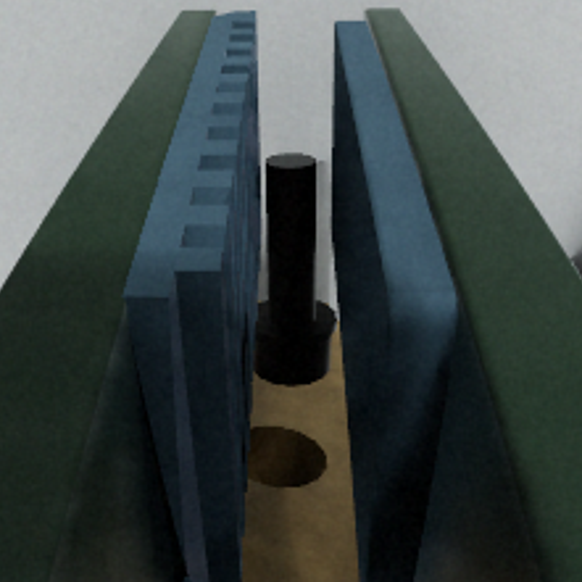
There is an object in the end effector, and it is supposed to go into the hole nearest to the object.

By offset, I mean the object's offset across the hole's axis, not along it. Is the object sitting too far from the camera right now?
Yes

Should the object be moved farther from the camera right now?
No

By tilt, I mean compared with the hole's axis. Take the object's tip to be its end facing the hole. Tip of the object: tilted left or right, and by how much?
Right by 9°

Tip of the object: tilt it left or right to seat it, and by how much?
Left by 9°

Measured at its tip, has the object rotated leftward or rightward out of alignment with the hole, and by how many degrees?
Rightward, 9°
